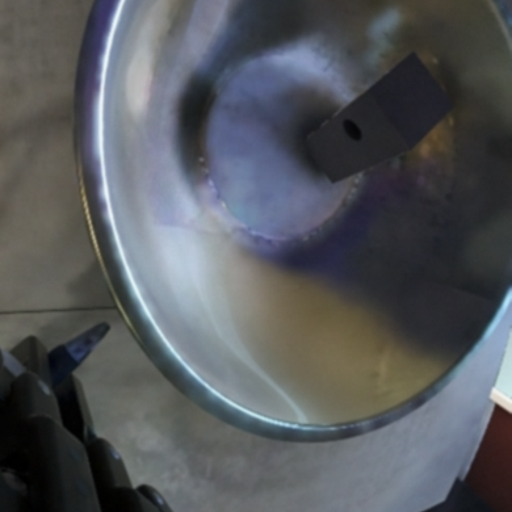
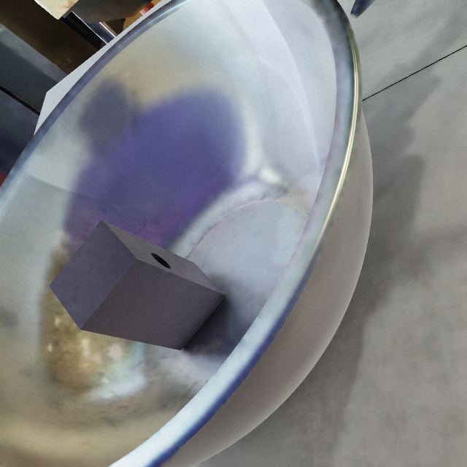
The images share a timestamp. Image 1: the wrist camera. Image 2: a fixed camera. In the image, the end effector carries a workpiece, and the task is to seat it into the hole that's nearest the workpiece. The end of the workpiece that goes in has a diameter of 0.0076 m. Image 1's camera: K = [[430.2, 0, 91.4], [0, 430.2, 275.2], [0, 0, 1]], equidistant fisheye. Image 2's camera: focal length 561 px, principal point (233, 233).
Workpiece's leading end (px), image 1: (108, 324)
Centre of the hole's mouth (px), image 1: (352, 130)
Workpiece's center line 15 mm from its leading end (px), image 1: (72, 353)
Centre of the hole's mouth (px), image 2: (160, 260)
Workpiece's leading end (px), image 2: (353, 15)
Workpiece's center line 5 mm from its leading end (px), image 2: (361, 3)
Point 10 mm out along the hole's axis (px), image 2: (177, 240)
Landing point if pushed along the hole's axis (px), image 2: (156, 259)
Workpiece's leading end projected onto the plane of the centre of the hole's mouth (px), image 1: (355, 125)
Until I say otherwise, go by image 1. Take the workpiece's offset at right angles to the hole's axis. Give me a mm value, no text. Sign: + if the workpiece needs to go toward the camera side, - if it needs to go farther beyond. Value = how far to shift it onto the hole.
-4
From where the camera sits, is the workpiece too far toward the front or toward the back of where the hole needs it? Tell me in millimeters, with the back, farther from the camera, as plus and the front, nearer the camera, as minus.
-4 mm
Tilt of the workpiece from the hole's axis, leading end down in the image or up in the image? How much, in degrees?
2 deg up
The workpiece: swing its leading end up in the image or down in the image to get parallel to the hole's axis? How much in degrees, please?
2 deg down
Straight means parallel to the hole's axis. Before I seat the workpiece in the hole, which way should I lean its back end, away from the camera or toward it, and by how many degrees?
Away from the camera, by 5 degrees.
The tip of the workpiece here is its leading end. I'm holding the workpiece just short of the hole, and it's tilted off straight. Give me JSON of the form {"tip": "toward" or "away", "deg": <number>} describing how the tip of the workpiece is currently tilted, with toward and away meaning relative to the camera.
{"tip": "away", "deg": 5}
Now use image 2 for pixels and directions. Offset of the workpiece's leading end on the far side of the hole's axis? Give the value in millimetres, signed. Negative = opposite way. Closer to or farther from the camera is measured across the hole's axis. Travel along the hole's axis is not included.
-4
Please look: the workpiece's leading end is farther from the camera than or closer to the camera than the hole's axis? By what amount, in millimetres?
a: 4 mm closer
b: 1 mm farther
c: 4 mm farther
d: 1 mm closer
a
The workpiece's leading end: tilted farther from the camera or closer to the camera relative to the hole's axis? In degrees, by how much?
3 deg farther
